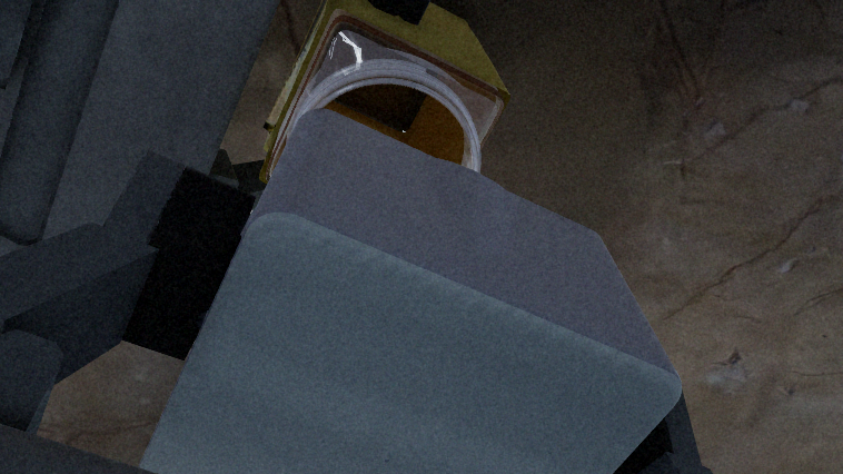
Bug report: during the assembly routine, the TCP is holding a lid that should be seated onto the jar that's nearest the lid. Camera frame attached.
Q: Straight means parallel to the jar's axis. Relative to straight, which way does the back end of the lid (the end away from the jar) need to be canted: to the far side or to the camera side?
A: Camera side
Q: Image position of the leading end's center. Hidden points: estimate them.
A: [392, 297]
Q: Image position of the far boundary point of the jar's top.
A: [390, 256]
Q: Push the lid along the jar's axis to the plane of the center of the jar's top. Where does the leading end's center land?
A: [383, 144]
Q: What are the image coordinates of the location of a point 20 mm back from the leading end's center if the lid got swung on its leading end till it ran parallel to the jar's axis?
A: [397, 370]
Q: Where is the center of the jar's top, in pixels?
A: [385, 171]
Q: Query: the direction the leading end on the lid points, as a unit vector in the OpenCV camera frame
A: [0.00, -0.52, 0.85]
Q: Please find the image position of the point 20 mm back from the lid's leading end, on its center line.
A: [389, 380]
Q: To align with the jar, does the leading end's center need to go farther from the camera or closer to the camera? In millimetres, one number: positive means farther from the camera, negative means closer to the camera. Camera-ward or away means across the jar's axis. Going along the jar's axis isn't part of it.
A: 7
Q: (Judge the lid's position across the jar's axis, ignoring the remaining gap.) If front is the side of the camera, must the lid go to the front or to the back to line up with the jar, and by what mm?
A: To the back, 7 mm.
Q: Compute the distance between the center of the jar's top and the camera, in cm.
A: 19.7 cm
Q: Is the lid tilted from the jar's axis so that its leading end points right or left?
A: Right
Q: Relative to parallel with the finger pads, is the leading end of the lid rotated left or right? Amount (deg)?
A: 1.2° right
